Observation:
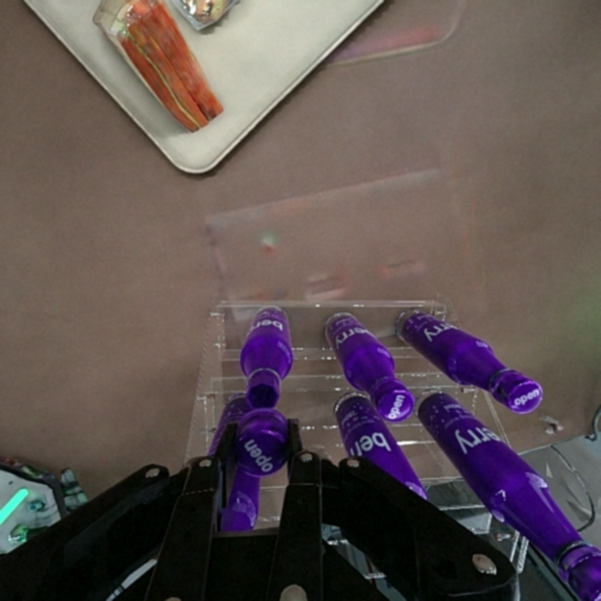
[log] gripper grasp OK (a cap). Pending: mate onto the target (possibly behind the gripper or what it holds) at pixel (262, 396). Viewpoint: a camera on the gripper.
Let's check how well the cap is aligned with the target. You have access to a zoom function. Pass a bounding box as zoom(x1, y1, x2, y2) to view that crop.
zoom(210, 350, 330, 470)
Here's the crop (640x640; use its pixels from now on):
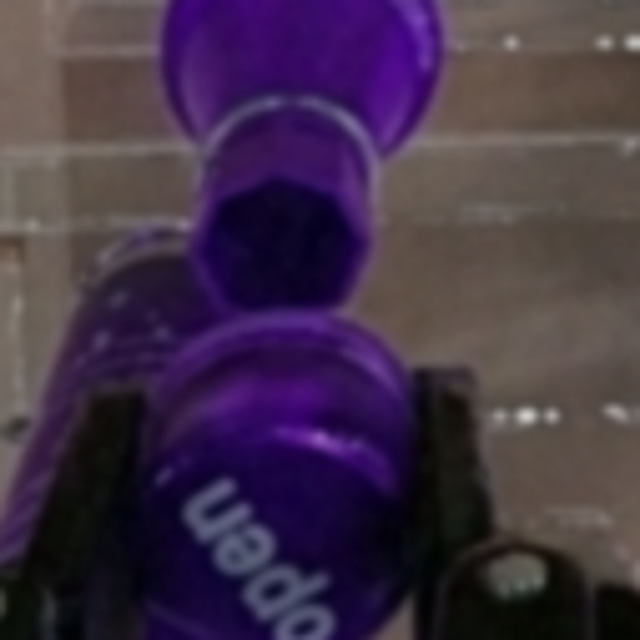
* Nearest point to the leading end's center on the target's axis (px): (257, 469)

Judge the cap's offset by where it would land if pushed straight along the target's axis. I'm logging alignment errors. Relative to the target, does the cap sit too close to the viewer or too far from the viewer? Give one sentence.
It sits too close to the viewer.

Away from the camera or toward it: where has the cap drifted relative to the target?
Toward it
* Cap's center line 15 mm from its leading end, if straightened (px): (275, 544)
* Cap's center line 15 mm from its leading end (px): (273, 541)
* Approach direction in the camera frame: [-0.08, -0.21, 0.97]
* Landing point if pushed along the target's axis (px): (302, 222)
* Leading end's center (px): (284, 436)
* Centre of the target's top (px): (280, 249)
